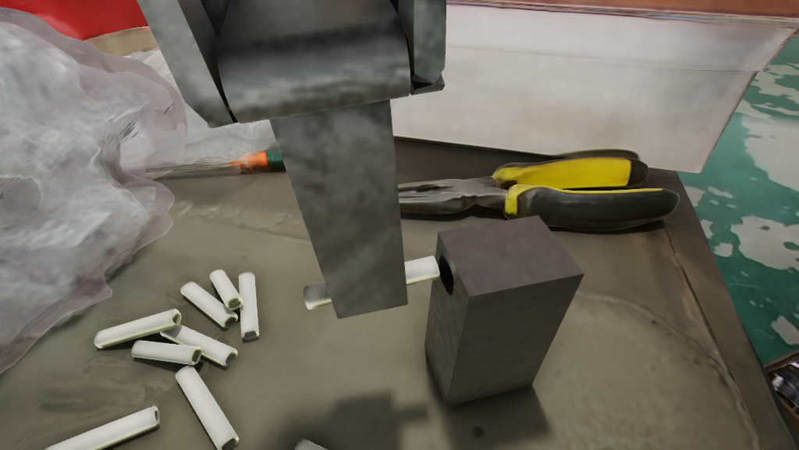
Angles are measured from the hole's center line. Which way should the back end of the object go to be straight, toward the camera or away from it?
Toward the camera, by 9°.
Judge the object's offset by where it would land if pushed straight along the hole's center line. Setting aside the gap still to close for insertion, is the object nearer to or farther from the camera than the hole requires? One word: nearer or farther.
nearer
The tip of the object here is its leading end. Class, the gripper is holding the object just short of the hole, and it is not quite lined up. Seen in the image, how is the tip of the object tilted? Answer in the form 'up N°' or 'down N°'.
up 3°
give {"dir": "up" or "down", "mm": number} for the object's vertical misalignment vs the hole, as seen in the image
{"dir": "up", "mm": 3.1}
